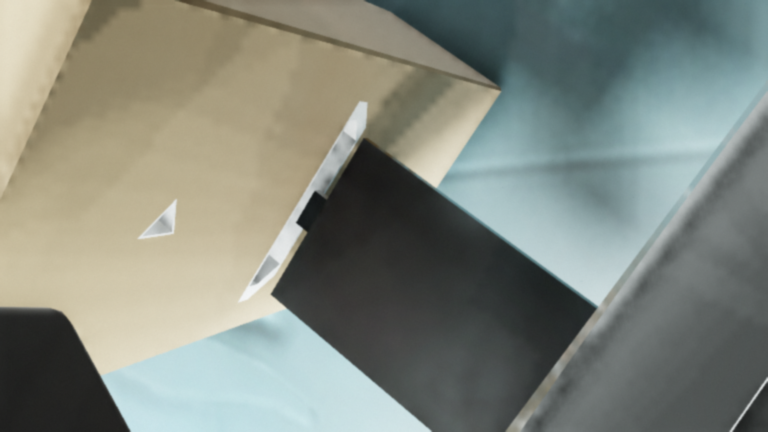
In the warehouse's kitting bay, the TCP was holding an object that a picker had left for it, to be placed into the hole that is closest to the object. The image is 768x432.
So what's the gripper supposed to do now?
It's lined up and straight, so push it straight in.
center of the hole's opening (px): (307,205)
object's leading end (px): (307,206)
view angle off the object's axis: 68°
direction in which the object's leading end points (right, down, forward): [-0.76, -0.58, 0.28]
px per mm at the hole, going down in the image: 6.6
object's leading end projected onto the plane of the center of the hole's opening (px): (307,205)
